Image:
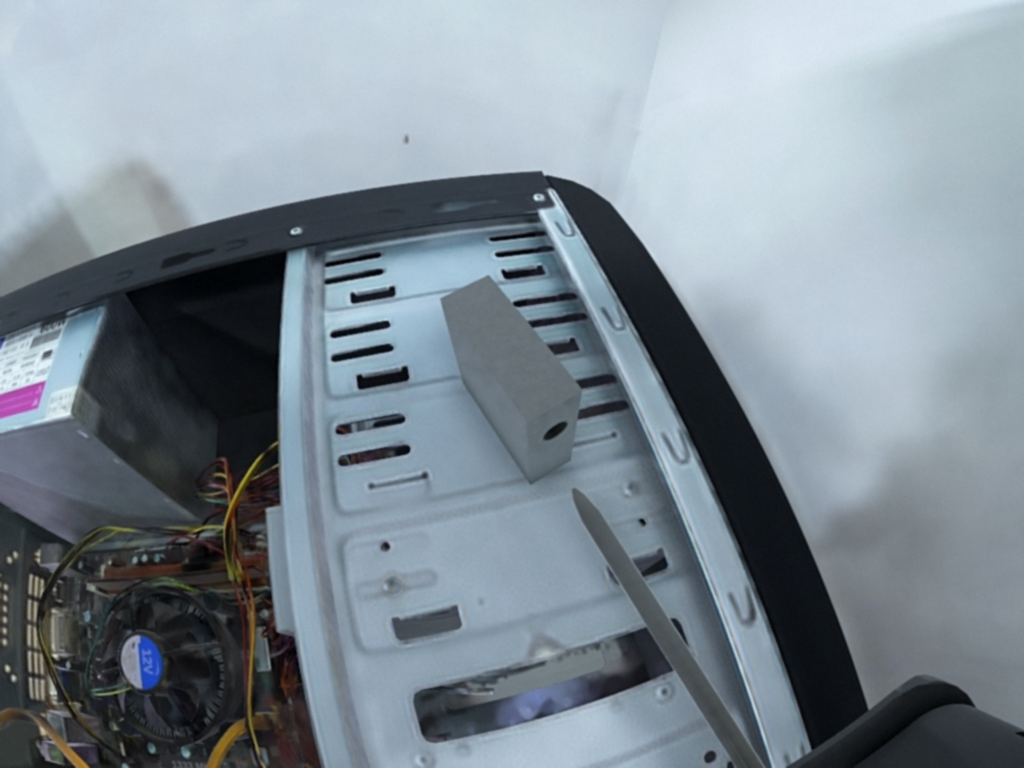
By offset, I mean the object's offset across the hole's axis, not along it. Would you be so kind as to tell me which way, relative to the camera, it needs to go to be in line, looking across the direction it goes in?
Toward the camera

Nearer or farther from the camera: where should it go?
nearer

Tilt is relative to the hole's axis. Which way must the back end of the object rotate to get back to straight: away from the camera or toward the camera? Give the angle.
Away from the camera, 10°

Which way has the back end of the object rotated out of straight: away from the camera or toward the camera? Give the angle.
Toward the camera, 10°

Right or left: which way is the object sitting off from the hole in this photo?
left

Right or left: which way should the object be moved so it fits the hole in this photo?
right

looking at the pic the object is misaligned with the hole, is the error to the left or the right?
to the left

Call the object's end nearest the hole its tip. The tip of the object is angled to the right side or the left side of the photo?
It is angled to the right side.

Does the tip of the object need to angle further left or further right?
Further left
